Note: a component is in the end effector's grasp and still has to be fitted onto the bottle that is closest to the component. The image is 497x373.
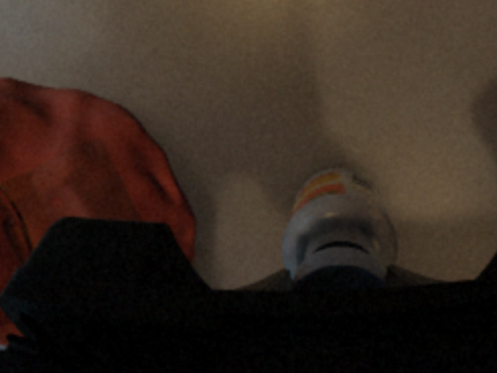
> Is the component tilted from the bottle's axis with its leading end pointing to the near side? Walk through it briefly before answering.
If it were straight, the component would be seen about 28° from end-on
It's seen about 35° from end-on
Its tail end leans 35 - 28 = 7° to the far side, so its leading end points to the near side
So: yes
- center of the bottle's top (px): (340, 274)
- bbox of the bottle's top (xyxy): [303, 240, 377, 304]
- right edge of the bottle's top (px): (377, 272)
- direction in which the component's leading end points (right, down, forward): [0.03, -0.19, 0.98]
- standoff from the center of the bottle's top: 5.8 mm
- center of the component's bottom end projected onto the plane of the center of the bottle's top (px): (339, 279)
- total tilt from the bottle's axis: 7°
